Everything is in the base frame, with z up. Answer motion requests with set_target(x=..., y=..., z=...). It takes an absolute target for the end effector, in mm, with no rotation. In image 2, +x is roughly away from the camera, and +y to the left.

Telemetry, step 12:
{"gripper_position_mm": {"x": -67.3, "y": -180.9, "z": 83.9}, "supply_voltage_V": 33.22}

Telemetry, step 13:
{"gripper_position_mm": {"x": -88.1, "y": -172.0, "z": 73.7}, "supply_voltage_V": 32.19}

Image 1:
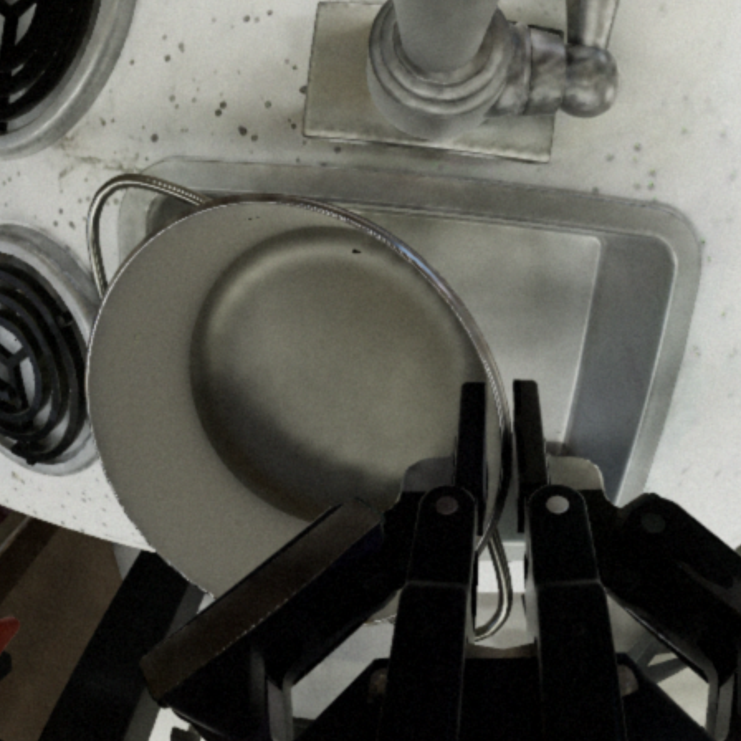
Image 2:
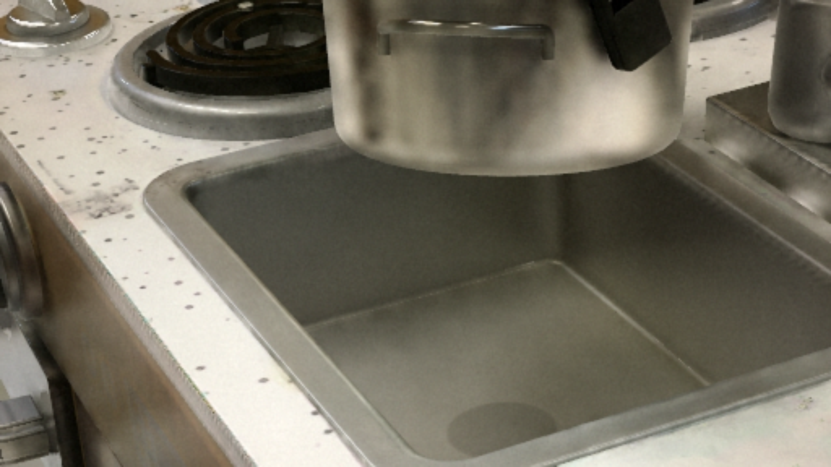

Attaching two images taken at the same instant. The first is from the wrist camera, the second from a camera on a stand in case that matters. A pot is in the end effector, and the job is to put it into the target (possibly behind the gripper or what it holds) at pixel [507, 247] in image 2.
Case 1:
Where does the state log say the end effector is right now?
{"x": -88.1, "y": -172.0, "z": 73.7}
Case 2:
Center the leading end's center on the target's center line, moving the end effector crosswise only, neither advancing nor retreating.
set_target(x=-117.2, y=-168.6, z=73.7)
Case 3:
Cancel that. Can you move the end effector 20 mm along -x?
set_target(x=-108.1, y=-172.0, z=73.7)
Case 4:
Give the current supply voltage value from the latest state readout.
32.19 V
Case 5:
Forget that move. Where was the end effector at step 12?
{"x": -67.3, "y": -180.9, "z": 83.9}
